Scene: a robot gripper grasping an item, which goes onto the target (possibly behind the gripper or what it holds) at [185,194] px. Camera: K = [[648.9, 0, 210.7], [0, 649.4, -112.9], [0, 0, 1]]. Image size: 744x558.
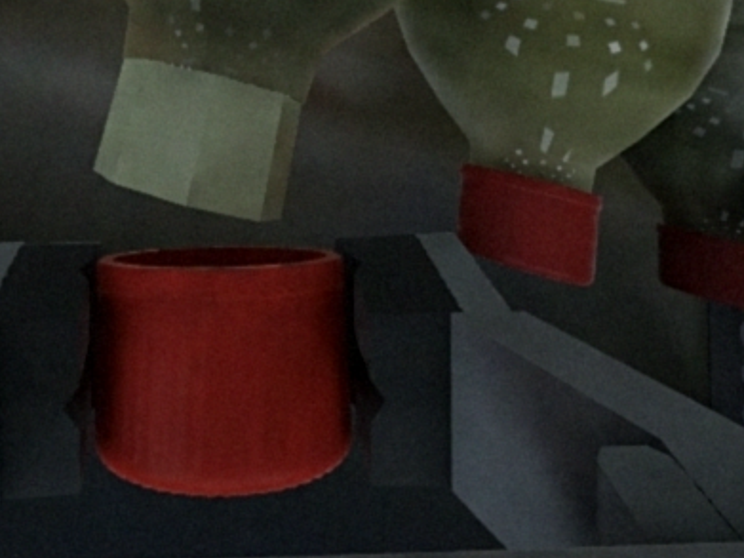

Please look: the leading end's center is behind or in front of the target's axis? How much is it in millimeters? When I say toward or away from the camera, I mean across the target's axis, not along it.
Hard to tell from this view: somewhere between 11.0 mm in front and 0.0 mm. I'd look again from closer, or from another side.

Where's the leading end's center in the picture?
(219,255)

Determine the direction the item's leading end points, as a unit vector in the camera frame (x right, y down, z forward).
[-0.02, -0.91, 0.42]

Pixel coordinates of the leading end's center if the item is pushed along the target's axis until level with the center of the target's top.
(229,207)

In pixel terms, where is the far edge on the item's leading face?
(220,246)

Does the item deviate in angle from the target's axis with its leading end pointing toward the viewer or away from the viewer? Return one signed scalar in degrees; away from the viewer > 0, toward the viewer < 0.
4

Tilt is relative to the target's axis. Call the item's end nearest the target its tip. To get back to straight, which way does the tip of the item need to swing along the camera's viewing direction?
Toward the camera

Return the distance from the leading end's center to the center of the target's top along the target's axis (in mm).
5.6

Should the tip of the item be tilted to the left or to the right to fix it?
The tip should be tilted to the right.

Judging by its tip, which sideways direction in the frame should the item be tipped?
Right

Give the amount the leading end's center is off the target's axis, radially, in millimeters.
6.4

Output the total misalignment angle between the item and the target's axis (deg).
16
